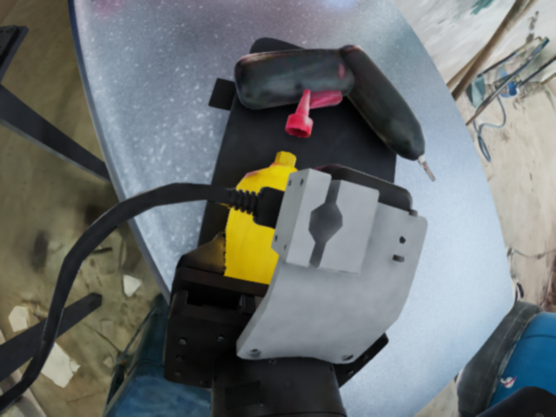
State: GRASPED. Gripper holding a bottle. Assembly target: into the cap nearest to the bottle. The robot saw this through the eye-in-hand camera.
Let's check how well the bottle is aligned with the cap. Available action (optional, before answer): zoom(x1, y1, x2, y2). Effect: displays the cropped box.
zoom(230, 100, 330, 200)
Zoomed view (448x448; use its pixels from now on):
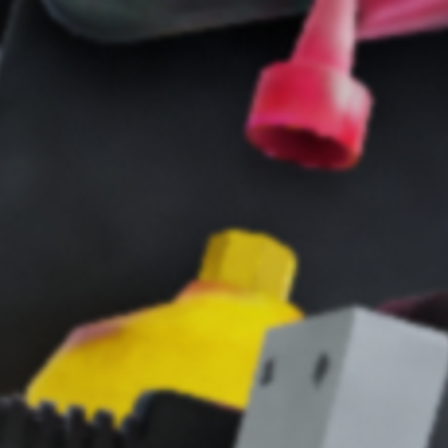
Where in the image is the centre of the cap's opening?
(302, 145)
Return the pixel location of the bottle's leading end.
(253, 251)
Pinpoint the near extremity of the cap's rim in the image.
(306, 129)
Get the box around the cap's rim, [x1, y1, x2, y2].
[254, 124, 350, 165]
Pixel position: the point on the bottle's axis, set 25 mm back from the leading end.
(218, 387)
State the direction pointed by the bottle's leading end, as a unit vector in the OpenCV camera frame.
[0.24, -0.95, 0.20]
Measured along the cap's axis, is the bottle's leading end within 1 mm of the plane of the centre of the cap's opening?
No
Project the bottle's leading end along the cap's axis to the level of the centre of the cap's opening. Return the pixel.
(280, 148)
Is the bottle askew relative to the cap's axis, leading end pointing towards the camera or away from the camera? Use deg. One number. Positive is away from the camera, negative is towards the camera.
8.4
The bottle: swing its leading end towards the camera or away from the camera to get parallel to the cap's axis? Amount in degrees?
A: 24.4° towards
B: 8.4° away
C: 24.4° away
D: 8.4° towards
D
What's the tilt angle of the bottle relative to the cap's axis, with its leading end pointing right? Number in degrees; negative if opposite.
-0.6
